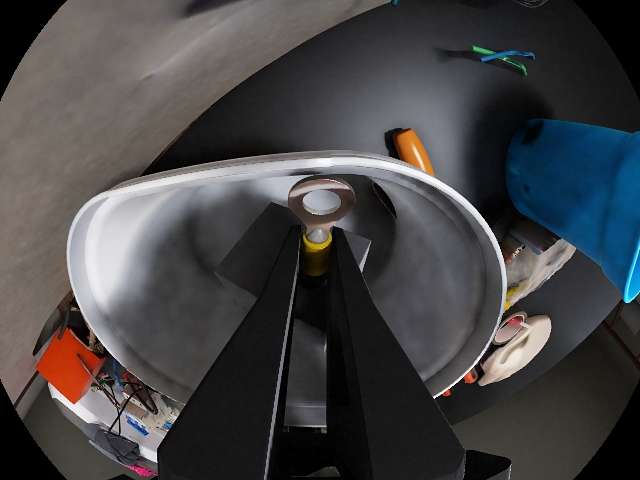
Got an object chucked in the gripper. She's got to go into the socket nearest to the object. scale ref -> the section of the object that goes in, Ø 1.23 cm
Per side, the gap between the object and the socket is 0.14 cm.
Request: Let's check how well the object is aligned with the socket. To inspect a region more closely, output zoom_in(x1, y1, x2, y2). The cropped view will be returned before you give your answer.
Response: zoom_in(200, 140, 400, 340)
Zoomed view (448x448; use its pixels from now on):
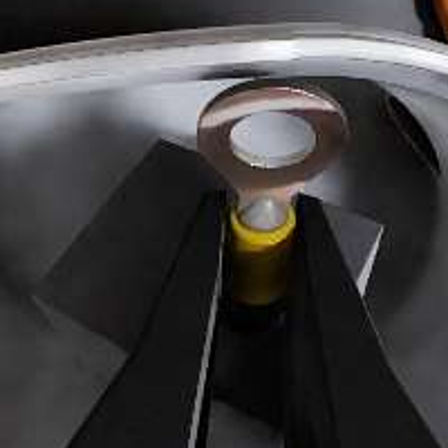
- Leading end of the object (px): (255, 272)
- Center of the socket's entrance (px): (246, 297)
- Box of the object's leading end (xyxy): [219, 240, 290, 305]
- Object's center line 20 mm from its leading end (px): (262, 210)
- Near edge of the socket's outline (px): (248, 333)
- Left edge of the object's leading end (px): (219, 273)
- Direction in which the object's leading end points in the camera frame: [-0.08, 0.50, 0.86]
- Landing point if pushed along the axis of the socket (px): (256, 305)
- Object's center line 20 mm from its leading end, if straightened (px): (251, 199)
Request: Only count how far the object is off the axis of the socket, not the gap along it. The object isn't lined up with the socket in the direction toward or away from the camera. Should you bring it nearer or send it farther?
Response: Farther
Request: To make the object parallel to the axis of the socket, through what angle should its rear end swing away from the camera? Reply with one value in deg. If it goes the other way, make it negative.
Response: 6
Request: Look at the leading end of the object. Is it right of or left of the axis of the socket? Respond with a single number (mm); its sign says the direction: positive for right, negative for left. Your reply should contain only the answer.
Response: 1.8
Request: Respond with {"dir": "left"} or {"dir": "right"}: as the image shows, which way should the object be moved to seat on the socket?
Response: {"dir": "left"}
